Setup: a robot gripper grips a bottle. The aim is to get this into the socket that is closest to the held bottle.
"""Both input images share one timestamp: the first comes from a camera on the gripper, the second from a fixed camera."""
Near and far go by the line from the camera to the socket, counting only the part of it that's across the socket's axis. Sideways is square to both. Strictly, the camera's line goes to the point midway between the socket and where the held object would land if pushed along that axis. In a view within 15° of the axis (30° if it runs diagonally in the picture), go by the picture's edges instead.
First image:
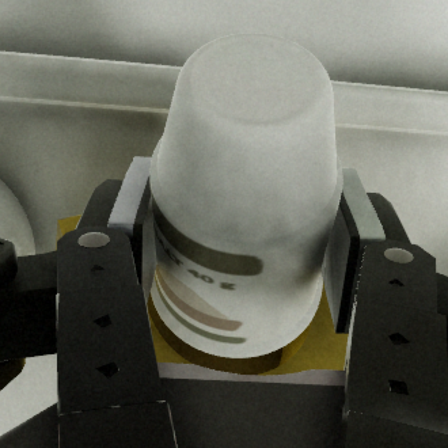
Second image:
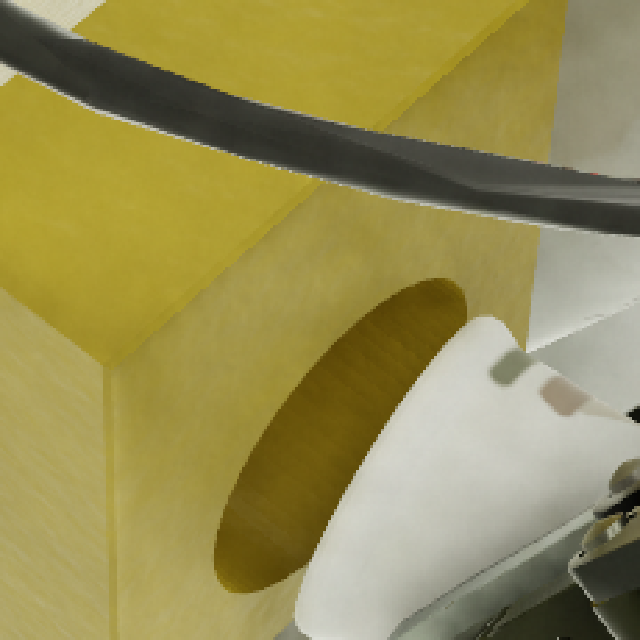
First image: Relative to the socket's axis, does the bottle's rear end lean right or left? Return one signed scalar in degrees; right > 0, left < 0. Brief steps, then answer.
Leading end at (235, 278)
50 mm back along its center line: (248, 150)
If it were straight, that would be at (299, 161)
The difference has a component of 50.0 px left
At about 5.16 px/mm, that's 50.0 / 5.16 = 9.7 mm
Its rear end leans asin(9.7 / 50) = 11° that way, so its leading end points right
=> -11
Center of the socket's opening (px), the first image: (231, 291)
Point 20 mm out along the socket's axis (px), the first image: (251, 254)
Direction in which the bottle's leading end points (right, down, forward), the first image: [-0.03, 0.60, 0.80]
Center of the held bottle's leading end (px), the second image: (391, 470)
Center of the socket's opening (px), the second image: (343, 437)
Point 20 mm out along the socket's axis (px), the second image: (471, 534)
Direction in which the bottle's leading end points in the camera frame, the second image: [-0.85, -0.50, 0.16]
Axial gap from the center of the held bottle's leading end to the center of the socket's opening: 7.2 mm
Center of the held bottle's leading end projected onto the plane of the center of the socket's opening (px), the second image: (346, 436)
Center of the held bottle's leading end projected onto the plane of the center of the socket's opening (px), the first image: (228, 290)
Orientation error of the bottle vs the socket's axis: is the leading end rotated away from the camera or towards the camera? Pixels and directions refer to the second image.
Towards
